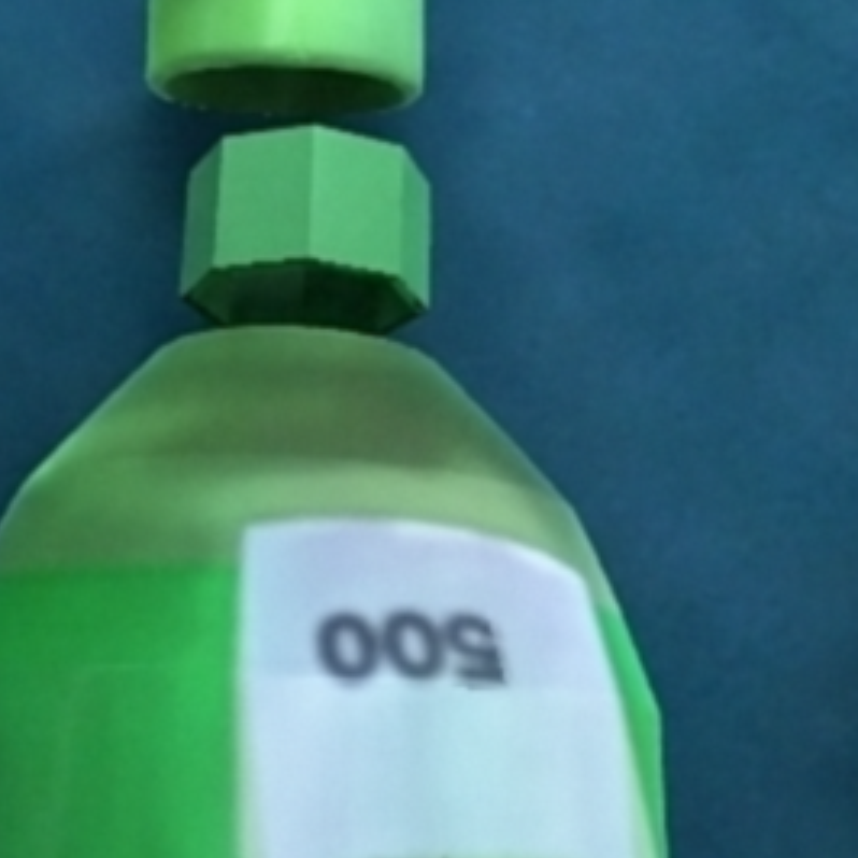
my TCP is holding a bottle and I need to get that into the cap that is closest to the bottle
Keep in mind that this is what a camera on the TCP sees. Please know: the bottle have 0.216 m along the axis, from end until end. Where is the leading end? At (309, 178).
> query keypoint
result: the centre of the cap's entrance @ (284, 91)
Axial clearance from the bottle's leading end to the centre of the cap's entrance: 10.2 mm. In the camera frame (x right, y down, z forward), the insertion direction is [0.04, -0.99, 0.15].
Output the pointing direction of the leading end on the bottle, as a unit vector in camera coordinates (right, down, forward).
[0.05, -0.91, 0.42]
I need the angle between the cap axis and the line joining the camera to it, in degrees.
78
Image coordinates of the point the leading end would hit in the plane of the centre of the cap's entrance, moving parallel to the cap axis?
(312, 85)
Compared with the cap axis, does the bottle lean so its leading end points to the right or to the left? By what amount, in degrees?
1° right
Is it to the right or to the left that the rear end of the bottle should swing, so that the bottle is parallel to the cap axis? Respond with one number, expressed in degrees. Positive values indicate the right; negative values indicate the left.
1
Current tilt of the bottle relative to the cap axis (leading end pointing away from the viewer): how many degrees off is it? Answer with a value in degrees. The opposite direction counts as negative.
16
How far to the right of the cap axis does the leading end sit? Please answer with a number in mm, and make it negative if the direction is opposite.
3.1
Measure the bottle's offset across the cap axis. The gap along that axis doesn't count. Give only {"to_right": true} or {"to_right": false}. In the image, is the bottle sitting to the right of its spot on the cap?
{"to_right": true}
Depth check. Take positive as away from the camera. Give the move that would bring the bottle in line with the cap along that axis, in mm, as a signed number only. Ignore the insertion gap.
+3.5
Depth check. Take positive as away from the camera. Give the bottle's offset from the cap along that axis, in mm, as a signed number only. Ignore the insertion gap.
-3.5
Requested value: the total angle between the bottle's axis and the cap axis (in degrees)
16
